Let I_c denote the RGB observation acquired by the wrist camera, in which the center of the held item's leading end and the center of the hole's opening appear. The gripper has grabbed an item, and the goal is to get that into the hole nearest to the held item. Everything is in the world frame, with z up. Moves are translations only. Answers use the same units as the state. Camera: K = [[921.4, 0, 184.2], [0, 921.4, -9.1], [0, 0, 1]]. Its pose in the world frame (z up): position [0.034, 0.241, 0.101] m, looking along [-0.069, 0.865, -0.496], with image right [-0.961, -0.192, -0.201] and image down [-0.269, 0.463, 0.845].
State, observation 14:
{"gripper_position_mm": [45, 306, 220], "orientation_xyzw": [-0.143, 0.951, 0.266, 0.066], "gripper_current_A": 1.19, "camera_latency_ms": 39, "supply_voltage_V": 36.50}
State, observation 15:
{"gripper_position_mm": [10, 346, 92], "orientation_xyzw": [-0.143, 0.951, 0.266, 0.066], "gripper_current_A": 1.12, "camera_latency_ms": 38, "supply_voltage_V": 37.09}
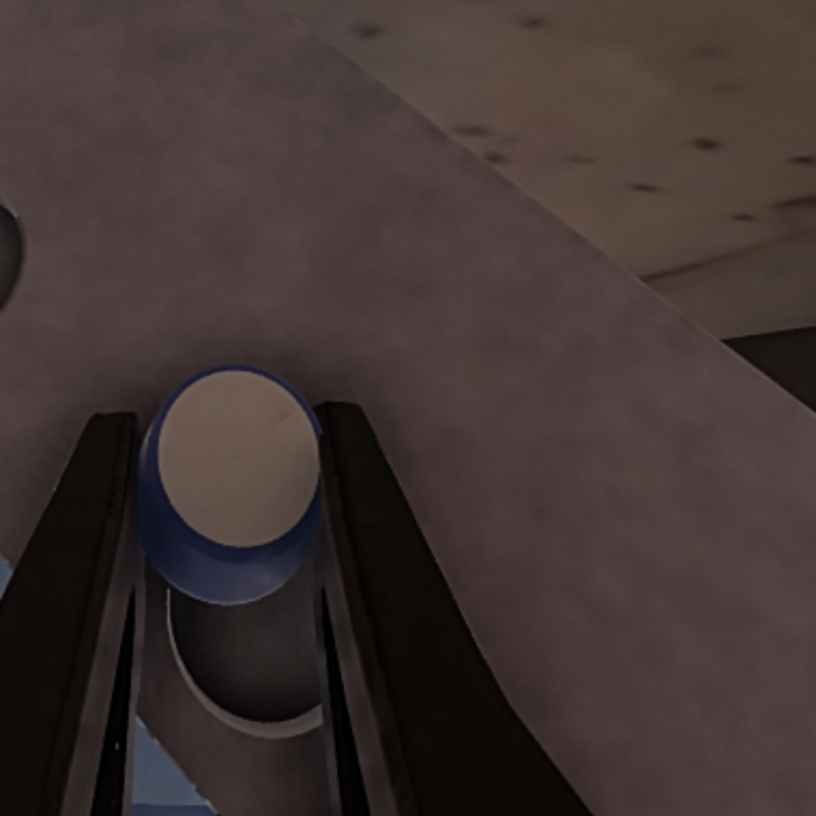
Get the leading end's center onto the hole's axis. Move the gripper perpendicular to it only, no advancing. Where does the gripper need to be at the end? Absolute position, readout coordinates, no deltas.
[3, 344, 102]
